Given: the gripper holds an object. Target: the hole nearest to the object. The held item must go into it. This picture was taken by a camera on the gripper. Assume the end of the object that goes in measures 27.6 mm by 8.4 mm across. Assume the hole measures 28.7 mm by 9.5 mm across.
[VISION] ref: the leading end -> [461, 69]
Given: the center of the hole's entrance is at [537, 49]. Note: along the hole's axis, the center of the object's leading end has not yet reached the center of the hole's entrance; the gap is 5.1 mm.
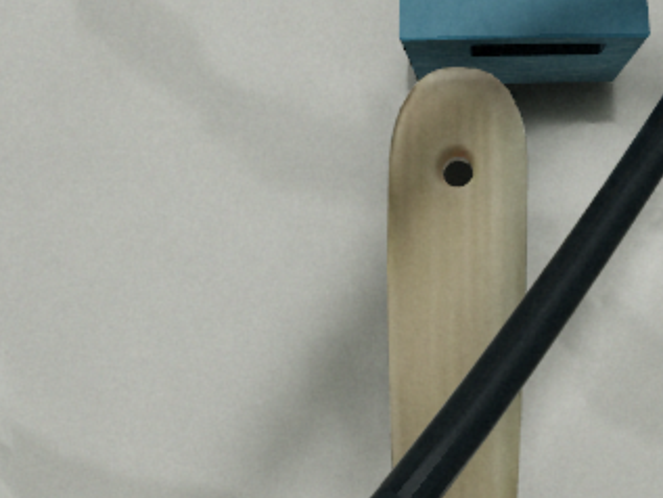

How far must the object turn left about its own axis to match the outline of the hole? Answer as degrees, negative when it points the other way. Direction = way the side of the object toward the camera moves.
2

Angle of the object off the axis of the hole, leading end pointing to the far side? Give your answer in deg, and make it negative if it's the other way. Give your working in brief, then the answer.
If it were straight, the object would be seen about 76° from end-on
It's seen about 77° from end-on
Its back end leans 77 - 76 = 1° to the far side, so its leading end points to the near side
Final answer: -1

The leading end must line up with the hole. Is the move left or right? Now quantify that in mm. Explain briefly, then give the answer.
Leading end at [461, 69], hole at [537, 49]
Gap along the axis ≈ 5.1 mm
Pushed straight in, it lands at [461, 45]
Its miss has a component of 75.9 px left
Scale that way ≈ 4.78 px/mm
Offset = 75.9 / 4.78 = 15.9 mm
Final answer: 15.9 mm right

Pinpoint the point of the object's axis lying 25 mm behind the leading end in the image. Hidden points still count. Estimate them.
[456, 192]

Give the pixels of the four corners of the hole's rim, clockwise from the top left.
[469, 44], [607, 42], [600, 54], [470, 56]

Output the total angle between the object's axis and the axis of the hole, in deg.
3
